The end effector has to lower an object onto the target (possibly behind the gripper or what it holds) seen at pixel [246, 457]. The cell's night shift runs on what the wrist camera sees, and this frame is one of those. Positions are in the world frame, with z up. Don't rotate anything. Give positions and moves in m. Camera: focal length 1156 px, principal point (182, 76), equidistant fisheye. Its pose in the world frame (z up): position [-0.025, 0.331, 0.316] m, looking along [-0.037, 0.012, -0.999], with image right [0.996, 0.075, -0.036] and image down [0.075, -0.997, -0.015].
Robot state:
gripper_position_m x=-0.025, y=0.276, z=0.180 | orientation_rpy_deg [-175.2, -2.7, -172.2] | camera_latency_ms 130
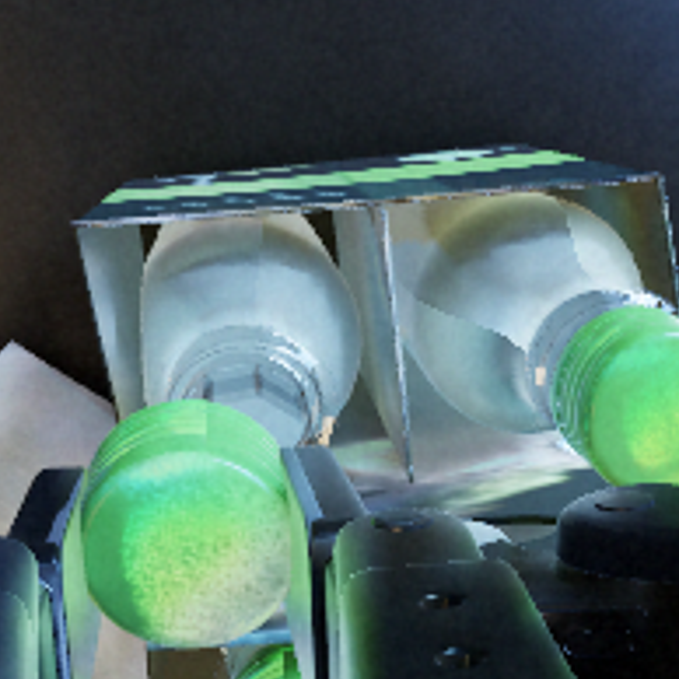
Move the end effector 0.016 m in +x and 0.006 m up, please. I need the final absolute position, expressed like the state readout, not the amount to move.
x=-0.009, y=0.276, z=0.186

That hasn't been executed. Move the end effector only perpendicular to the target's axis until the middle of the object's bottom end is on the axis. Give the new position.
x=-0.018, y=0.276, z=0.180
